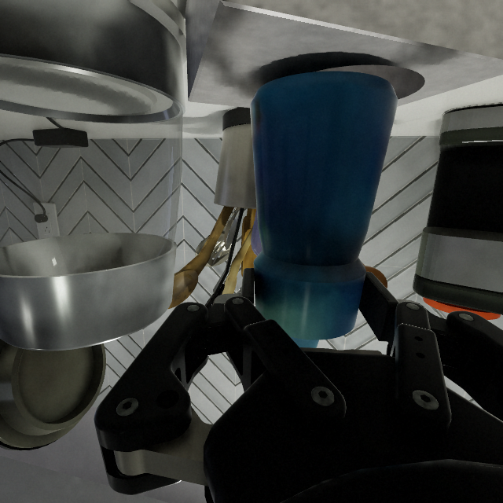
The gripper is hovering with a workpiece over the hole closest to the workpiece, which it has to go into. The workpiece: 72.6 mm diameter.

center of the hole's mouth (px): (347, 91)
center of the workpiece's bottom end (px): (320, 95)
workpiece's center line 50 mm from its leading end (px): (313, 195)
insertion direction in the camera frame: [0.02, -0.97, -0.25]
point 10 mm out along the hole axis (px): (345, 111)
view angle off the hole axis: 75 degrees
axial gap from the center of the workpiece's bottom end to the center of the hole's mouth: 5.7 mm
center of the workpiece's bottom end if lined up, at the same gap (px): (346, 102)
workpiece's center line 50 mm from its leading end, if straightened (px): (313, 195)
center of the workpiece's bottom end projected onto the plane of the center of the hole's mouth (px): (321, 83)

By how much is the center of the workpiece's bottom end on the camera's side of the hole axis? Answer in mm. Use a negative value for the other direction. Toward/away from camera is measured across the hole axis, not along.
16.3

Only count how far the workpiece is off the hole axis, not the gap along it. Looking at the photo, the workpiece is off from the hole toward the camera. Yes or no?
Yes

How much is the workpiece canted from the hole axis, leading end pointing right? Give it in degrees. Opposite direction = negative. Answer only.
0

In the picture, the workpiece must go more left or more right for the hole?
More right

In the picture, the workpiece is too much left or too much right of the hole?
Too much left
